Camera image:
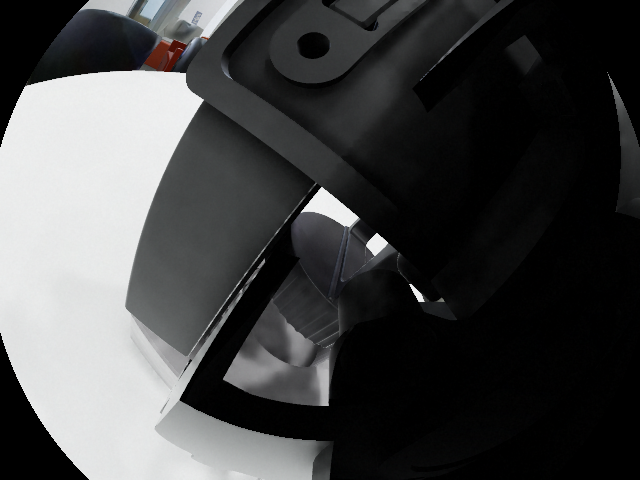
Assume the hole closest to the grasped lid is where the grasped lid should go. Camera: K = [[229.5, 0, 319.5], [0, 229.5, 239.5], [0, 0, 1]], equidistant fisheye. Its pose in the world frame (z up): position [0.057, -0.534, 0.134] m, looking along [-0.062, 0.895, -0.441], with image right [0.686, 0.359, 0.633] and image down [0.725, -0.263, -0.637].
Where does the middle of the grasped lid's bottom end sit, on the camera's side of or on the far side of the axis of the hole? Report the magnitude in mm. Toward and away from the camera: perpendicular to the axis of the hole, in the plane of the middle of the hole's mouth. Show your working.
Leading end at (321, 289), hole at (294, 312)
Gap along the axis ≈ 34.8 mm
Pushed straight in, it lands at (284, 319)
Its miss has a component of 12.0 px towards the camera
Scale that way ≈ 1.11 px/mm
Offset = 12.0 / 1.11 = 10.8 mm
Answer: camera's side, 10.8 mm
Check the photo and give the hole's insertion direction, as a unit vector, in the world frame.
[0.00, 0.00, -1.00]
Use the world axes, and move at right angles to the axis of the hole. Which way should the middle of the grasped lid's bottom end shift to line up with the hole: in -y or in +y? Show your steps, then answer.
Move down in the image ≈ 0.4 mm, along [0.99, -0.12, 0.00]
Move away from the camera ≈ 10.7 mm, along [0.12, 0.99, 0.00]
y: 0.4 × -0.12 + 10.7 × 0.99 = 10.5 mm
Answer: +y
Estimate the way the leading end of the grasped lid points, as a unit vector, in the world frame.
[0.01, 0.00, -1.00]
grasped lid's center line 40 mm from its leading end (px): (378, 239)
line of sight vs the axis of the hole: 47 degrees
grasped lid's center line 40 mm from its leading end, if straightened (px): (379, 239)
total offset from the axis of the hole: 10.7 mm
